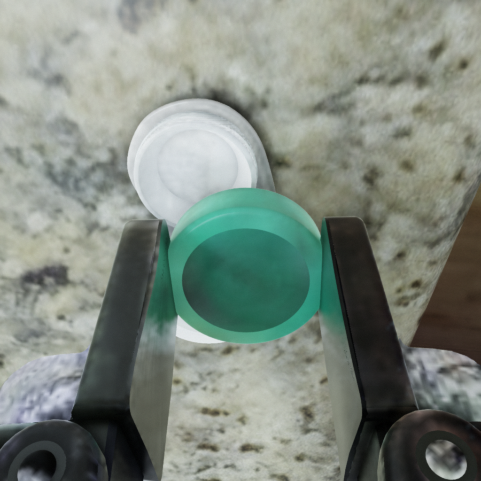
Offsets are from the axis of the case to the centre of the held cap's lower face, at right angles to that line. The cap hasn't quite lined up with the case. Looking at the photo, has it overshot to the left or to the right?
It has overshot to the right.
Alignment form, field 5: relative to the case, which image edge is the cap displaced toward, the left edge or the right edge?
Right edge
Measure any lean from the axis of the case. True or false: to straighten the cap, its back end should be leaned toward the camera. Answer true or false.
false
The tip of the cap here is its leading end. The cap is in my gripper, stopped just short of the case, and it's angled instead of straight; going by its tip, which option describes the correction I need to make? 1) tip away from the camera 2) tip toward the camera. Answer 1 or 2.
2
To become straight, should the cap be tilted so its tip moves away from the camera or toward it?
It should be tilted so its tip moves toward the camera.
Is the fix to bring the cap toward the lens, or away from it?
Toward the lens, 7 mm.
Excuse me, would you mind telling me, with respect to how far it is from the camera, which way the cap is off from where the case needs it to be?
Too far from the camera
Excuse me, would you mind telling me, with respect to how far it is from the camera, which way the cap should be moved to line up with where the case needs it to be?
Nearer the camera
